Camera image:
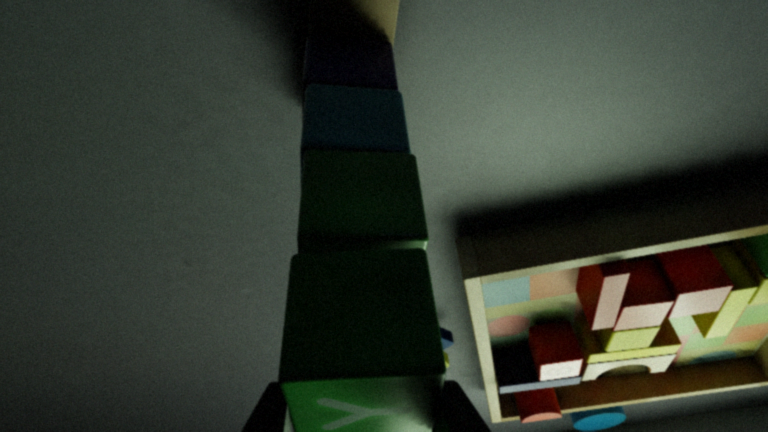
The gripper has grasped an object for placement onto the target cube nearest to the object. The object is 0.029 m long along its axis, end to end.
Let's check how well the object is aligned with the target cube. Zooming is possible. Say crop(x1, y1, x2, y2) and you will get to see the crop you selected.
crop(240, 112, 560, 432)
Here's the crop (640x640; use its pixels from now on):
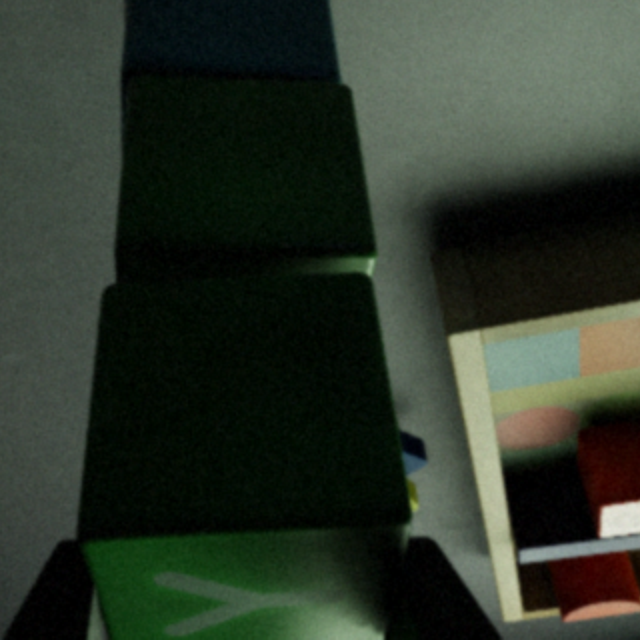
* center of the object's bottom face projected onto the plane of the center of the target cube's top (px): (241, 329)

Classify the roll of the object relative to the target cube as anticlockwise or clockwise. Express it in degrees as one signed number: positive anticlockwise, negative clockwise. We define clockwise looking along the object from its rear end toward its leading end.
5.2

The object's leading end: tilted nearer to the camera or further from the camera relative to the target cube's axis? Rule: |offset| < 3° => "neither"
further

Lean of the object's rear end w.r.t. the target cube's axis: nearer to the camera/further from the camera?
nearer
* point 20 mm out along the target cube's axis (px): (246, 484)
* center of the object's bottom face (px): (242, 357)
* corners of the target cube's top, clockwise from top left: (112, 247), (382, 252), (345, 392), (121, 392)

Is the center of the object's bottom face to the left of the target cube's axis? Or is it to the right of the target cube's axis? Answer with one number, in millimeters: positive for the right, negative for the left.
0.0

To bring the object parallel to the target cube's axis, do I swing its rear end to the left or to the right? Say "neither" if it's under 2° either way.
neither
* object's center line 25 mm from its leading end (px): (249, 560)

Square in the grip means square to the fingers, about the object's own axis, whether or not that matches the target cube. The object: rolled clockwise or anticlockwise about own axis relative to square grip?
anticlockwise
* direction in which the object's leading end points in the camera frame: [-0.06, -0.69, 0.72]
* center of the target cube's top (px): (241, 328)
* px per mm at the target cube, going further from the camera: 4.8
